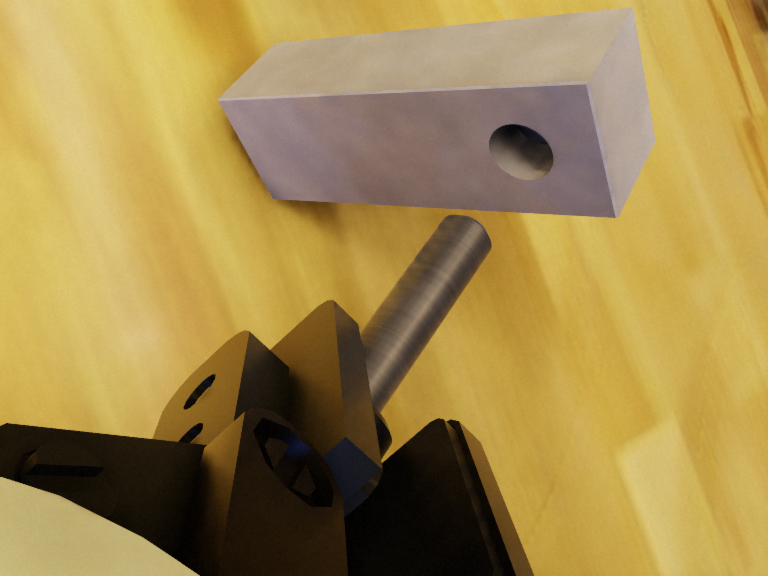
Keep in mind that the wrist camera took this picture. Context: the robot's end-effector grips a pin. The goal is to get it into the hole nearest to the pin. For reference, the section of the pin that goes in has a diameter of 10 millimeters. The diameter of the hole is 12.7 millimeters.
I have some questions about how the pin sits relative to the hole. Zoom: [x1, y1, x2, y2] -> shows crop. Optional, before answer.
[200, 0, 610, 410]
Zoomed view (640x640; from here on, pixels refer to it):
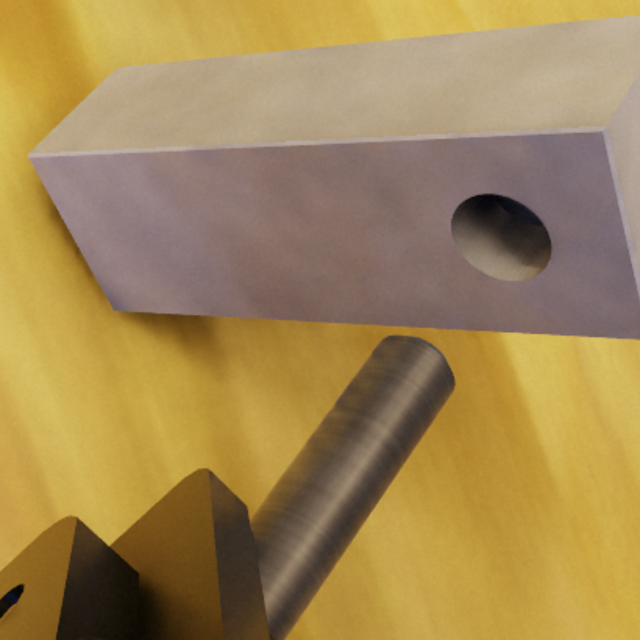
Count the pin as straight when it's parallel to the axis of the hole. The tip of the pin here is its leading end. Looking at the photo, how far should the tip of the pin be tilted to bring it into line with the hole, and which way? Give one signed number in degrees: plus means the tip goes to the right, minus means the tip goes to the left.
-2°
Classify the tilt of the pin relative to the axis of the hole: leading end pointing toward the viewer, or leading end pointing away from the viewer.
toward
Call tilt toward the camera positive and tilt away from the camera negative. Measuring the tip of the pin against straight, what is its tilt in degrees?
+5°
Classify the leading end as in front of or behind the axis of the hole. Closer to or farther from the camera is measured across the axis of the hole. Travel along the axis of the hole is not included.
behind
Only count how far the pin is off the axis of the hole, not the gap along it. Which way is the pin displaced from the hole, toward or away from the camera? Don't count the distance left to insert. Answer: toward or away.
away
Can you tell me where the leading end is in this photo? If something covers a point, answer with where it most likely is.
[421, 359]
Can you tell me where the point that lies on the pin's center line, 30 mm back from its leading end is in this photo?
[281, 558]
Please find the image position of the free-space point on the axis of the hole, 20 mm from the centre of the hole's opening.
[431, 348]
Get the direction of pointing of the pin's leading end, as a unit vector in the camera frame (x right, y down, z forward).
[0.53, -0.71, 0.46]
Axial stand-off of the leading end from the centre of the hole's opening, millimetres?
19.0 mm
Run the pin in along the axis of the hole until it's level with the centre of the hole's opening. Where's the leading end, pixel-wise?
[487, 256]
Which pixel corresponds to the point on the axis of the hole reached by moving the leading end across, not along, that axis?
[434, 342]
